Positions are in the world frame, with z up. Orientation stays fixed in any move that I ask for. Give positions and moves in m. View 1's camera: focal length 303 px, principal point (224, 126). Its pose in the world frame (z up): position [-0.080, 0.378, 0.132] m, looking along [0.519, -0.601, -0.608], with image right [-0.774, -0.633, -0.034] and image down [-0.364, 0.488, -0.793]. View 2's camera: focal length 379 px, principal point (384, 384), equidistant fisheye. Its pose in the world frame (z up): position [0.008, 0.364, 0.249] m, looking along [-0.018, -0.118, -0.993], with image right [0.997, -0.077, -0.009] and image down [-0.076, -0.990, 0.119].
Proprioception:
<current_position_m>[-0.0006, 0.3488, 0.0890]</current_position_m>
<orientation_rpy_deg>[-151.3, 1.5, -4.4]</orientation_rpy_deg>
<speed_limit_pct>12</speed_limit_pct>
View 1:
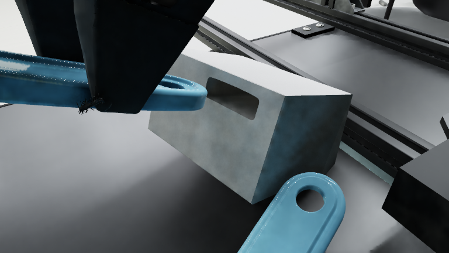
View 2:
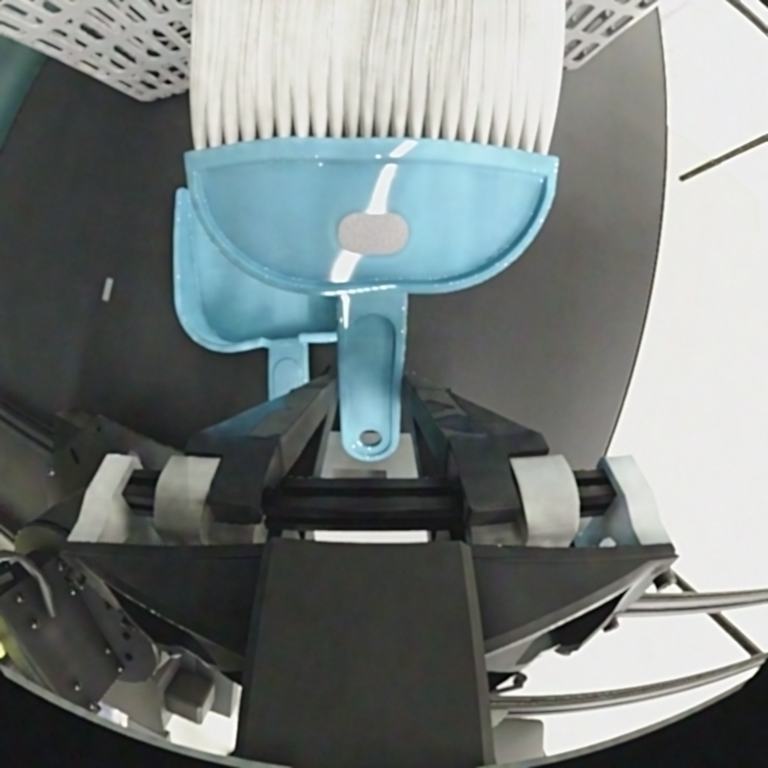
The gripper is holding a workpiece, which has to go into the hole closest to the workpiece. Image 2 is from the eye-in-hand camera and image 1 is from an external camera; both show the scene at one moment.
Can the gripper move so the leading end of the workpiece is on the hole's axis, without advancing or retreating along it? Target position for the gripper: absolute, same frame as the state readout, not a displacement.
[-0.0061, 0.3495, 0.0888]
